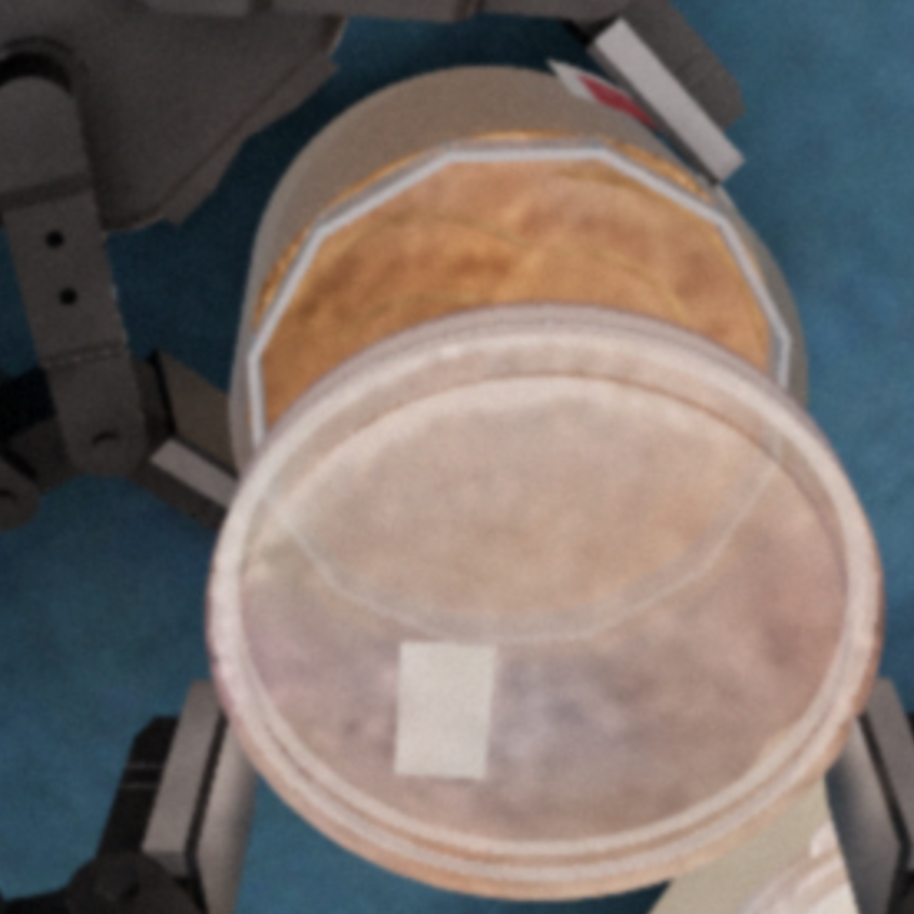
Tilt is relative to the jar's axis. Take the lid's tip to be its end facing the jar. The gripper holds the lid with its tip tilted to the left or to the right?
The tip is tilted to the right.
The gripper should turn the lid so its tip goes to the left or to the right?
So the tip goes to the left.
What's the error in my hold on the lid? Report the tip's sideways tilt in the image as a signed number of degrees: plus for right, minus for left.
6°
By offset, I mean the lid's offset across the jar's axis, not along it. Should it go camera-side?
Yes.
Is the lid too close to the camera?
No.
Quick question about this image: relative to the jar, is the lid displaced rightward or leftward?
It's displaced leftward.
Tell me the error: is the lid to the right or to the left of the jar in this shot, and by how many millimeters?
To the left, 4.0 millimeters
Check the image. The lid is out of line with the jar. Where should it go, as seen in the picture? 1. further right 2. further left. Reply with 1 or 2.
1
